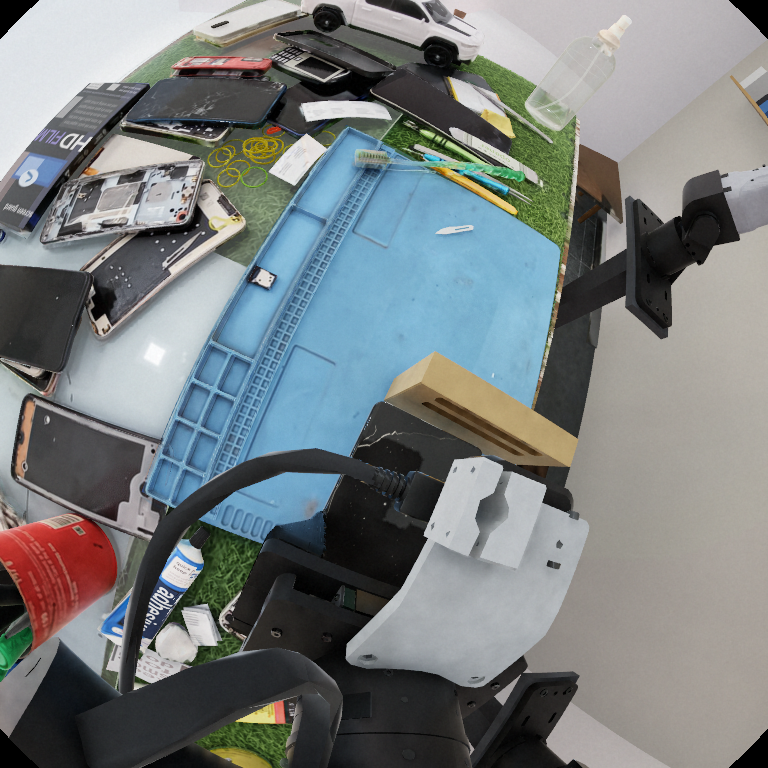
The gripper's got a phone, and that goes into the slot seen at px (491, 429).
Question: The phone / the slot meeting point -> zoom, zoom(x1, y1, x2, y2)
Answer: zoom(310, 320, 630, 640)
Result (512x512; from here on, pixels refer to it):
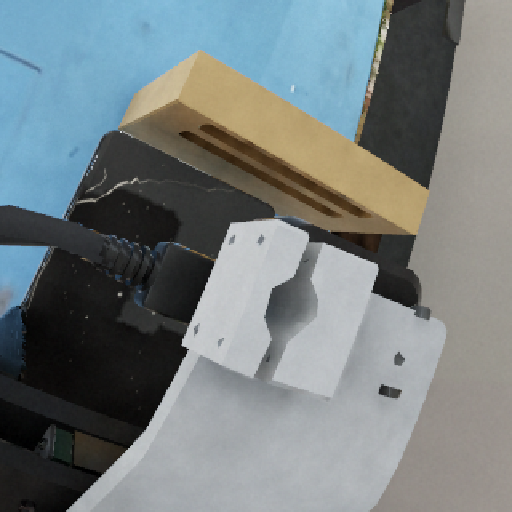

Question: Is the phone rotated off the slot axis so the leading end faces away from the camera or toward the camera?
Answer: toward

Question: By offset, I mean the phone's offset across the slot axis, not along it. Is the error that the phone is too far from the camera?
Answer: Yes

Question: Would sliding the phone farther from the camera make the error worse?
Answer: Yes

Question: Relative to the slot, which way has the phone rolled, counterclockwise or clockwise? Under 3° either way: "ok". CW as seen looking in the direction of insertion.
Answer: ok

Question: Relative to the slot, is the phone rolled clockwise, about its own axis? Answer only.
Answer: no

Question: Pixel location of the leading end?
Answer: [196, 168]

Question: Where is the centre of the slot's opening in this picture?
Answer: [291, 174]

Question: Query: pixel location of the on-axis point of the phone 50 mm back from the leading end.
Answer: [139, 289]

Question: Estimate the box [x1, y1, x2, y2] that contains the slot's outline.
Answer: [195, 122, 375, 217]

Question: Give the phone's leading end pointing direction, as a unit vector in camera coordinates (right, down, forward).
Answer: [0.43, -0.89, 0.18]

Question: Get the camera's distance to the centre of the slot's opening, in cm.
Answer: 21.1 cm

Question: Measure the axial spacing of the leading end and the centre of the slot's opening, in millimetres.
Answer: 10 mm

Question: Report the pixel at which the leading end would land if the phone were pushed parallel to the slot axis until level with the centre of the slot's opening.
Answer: [206, 144]

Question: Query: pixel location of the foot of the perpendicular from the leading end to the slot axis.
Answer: [281, 200]

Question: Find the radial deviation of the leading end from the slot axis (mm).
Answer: 34 mm
